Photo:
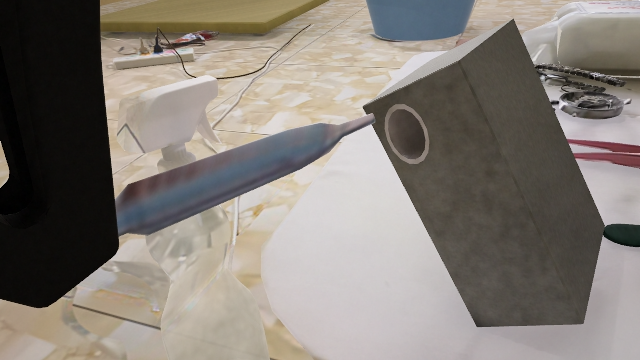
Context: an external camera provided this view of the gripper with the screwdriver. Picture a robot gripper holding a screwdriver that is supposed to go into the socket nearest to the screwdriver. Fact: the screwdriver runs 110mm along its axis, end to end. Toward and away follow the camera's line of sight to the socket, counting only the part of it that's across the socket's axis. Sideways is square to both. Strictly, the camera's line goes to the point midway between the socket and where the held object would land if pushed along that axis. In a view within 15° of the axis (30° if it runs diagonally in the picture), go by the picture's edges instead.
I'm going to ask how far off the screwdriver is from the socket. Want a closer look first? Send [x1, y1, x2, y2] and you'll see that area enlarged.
[290, 20, 480, 210]
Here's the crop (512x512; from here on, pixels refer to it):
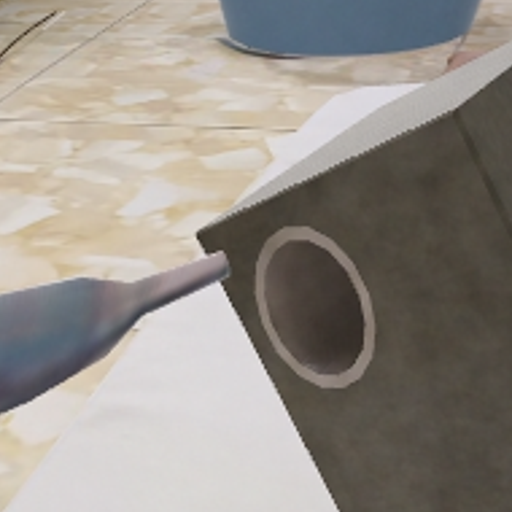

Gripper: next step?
Swing the screwdriver's tail end 10° down in the image and 2° toward the camera, pivoting on its leading end. Move the screwdriver 9.6 mm down in the image and 3.4 mm toward the camera. Then slide it straight in.
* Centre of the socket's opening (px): [313, 309]
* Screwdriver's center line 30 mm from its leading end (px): [25, 339]
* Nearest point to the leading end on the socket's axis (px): [303, 317]
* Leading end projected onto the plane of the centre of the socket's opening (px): [235, 256]
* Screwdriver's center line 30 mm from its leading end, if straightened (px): [67, 381]
